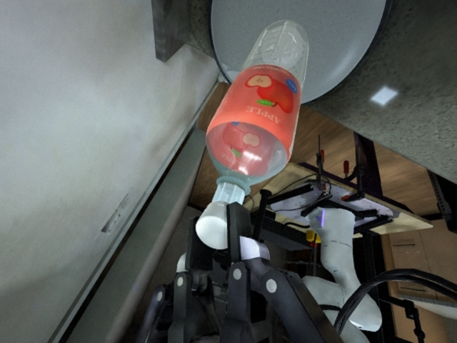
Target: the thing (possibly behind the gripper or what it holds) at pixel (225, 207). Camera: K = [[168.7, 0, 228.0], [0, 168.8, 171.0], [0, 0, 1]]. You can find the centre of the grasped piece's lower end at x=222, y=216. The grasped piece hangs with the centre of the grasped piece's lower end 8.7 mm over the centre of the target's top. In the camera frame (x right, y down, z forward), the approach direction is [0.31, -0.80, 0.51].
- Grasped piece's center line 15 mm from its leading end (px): x=216, y=229
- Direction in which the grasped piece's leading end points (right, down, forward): [0.30, -0.38, 0.87]
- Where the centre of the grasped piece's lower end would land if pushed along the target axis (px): x=226, y=207
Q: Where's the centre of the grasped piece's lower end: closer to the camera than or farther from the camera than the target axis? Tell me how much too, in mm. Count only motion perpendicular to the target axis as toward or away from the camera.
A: Can't tell exactly from this view: probably between 5 mm closer and 6 mm farther. I'd look again from closer, or from another side.
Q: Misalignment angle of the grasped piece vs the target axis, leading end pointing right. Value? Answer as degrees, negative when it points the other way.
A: 7
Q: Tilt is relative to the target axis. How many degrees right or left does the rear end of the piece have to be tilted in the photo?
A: 7° right.
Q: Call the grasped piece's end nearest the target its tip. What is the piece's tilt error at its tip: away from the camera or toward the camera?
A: The tip is off by 32° away from the camera.
